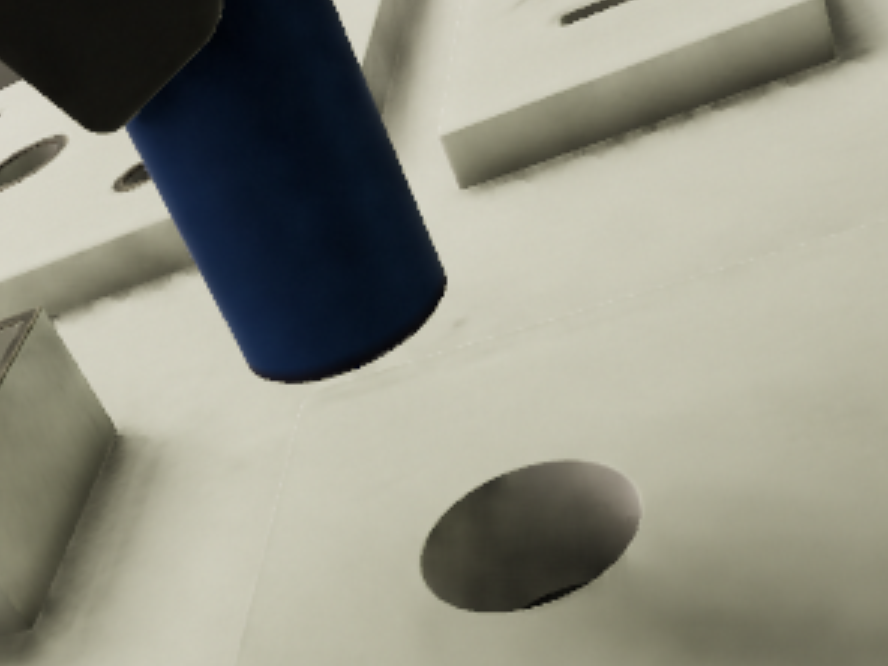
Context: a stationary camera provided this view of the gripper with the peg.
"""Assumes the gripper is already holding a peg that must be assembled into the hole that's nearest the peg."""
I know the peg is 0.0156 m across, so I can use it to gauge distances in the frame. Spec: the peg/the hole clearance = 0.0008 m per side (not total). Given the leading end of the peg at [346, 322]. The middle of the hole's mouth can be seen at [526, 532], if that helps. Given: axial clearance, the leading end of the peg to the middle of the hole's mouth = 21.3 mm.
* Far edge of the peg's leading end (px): [330, 281]
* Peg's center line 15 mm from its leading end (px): [262, 141]
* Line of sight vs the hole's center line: 53°
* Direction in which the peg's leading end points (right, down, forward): [0.44, 0.75, 0.49]
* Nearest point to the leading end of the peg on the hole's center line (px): [427, 308]
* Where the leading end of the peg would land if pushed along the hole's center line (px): [449, 536]
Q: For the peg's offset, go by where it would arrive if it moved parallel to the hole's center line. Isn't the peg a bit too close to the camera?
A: No
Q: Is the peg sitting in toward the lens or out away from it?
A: out
